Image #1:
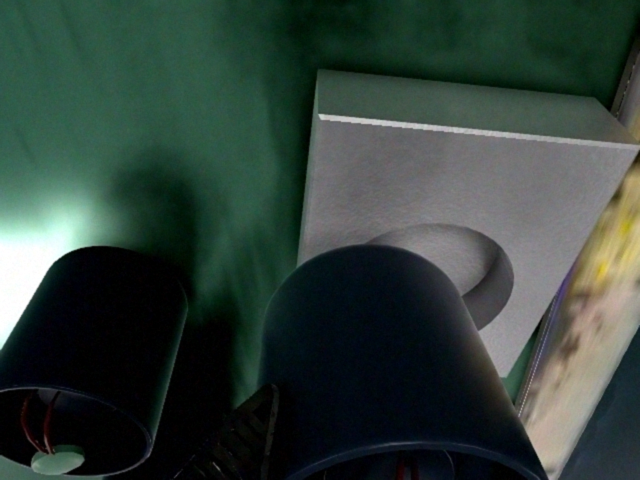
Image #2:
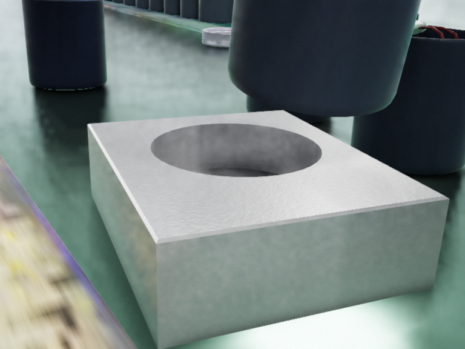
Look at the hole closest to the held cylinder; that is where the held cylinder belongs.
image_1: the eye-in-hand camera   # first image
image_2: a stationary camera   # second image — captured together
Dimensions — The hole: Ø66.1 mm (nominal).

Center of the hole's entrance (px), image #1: (421,293)
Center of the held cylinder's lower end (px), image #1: (363,327)
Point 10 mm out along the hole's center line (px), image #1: (426,314)
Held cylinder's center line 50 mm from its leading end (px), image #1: (386,467)
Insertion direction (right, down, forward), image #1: [-0.01, -0.64, 0.77]
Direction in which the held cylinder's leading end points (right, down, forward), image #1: [-0.03, -0.48, 0.87]
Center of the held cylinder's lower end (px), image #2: (309,82)
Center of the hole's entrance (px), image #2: (236,146)
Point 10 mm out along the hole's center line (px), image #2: (237,121)
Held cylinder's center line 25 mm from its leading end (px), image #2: (321,16)
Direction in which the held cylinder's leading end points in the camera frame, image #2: [-0.10, 0.85, 0.52]
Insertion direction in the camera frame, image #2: [-0.03, 0.93, 0.35]
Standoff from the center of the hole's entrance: 25.6 mm
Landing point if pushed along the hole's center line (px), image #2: (304,147)
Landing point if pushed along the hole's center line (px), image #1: (357,271)
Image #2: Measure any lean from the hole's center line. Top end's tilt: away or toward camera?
toward
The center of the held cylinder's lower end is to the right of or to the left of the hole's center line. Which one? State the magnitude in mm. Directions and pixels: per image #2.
Right, 26.5 mm
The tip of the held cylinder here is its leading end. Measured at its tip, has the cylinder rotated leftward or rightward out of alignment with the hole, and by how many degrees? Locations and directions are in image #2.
Leftward, 5°
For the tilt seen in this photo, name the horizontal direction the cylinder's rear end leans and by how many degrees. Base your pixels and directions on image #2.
Right, 5°
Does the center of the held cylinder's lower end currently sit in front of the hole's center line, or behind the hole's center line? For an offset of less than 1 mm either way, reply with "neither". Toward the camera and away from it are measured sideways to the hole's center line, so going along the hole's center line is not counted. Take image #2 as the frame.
Behind
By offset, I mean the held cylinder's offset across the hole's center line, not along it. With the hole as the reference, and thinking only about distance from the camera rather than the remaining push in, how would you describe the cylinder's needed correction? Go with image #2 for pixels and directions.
Closer to the camera
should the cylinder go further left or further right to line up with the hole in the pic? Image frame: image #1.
further right
